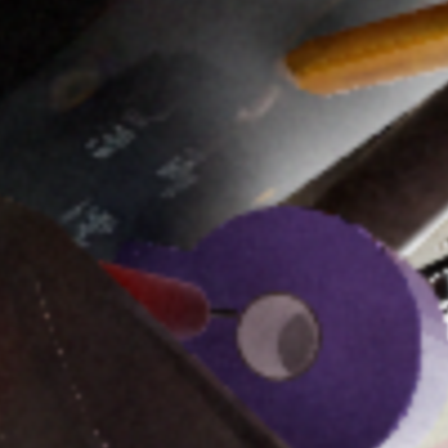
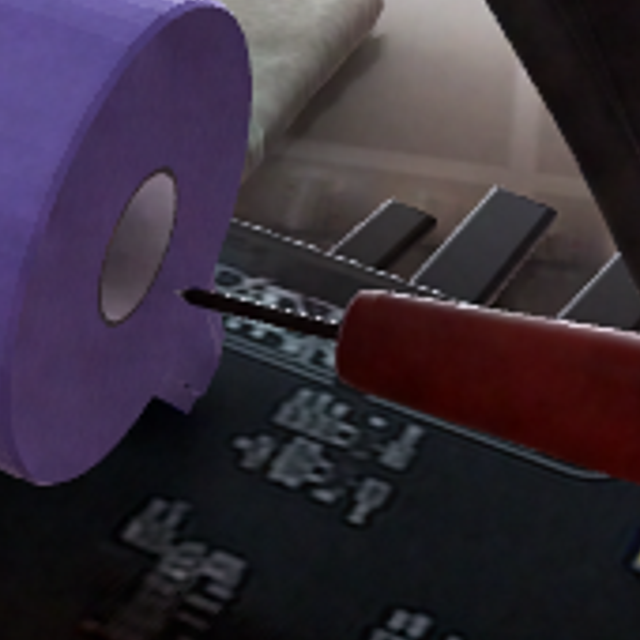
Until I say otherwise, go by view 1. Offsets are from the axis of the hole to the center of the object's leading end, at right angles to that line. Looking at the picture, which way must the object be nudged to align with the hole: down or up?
Down
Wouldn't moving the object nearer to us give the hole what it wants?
Yes
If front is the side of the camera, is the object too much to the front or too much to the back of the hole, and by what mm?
Too much to the back, 5.6 mm.
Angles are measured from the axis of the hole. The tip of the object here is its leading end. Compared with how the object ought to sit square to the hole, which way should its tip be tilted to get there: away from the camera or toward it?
Away from the camera
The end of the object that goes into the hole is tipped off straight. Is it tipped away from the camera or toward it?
toward
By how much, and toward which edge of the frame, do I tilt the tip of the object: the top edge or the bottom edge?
7° toward the bottom edge
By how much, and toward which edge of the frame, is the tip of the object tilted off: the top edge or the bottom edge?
7° toward the top edge
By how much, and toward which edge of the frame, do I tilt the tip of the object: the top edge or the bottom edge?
7° toward the bottom edge
